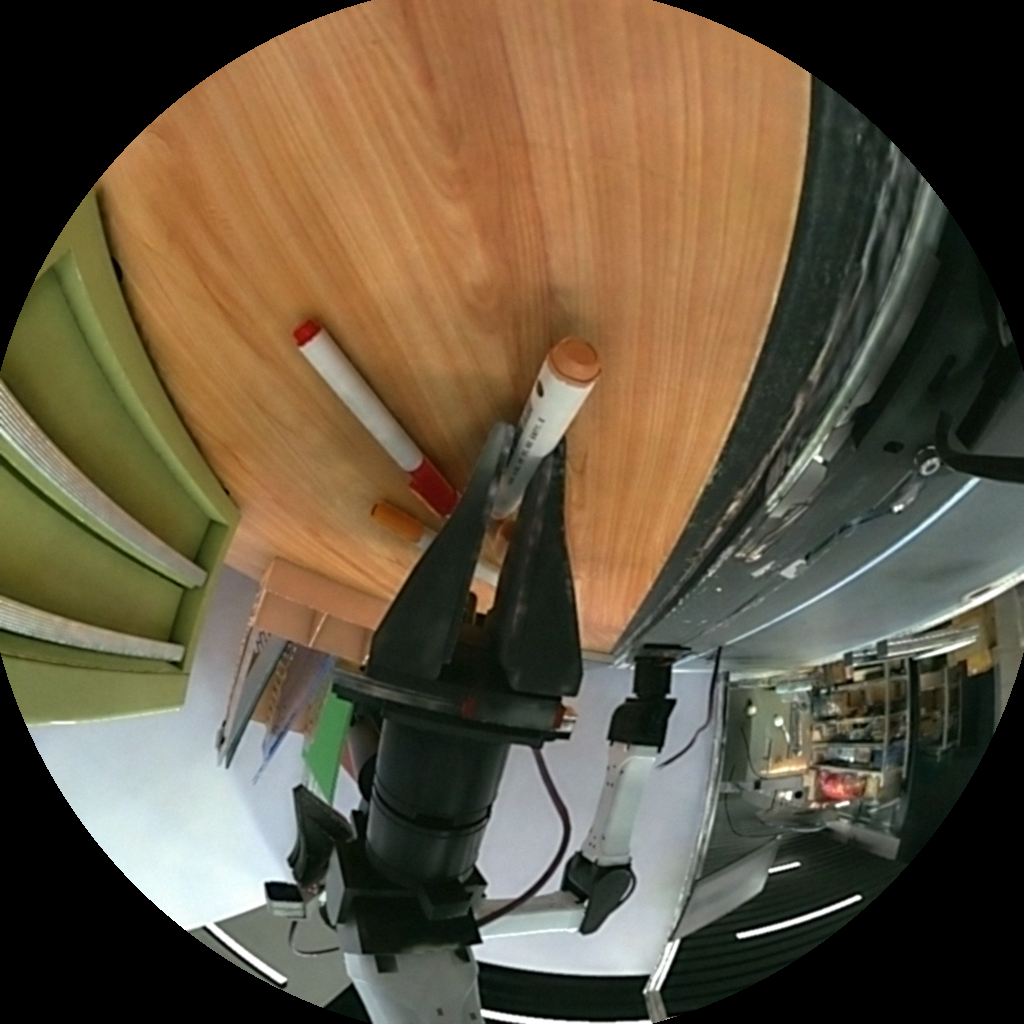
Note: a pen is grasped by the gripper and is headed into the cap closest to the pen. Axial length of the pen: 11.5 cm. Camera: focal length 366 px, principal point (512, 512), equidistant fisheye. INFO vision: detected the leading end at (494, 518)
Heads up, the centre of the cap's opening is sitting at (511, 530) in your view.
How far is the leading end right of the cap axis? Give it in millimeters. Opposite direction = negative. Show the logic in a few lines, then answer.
Leading end at (494, 518), cap at (511, 530)
Gap along the axis ≈ 8.3 mm
Pushed straight in, it lands at (492, 525)
Its miss has a component of 19.3 px left
Scale that way ≈ 1.95 px/mm
Offset = 19.3 / 1.95 = 9.9 mm
Answer: -9.9
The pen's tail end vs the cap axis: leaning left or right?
Right
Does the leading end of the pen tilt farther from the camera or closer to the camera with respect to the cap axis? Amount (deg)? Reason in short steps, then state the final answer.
If it were straight, the pen would be seen about 26° from end-on
It's seen about 21° from end-on
Its tail end leans 26 - 21 = 5° closer to the camera, so its leading end points farther from the camera
Answer: 5° farther
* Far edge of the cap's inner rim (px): (514, 521)
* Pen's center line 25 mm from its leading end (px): (503, 500)
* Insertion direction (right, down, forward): [-0.16, 0.44, 0.88]
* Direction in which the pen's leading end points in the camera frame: [-0.20, 0.33, 0.92]
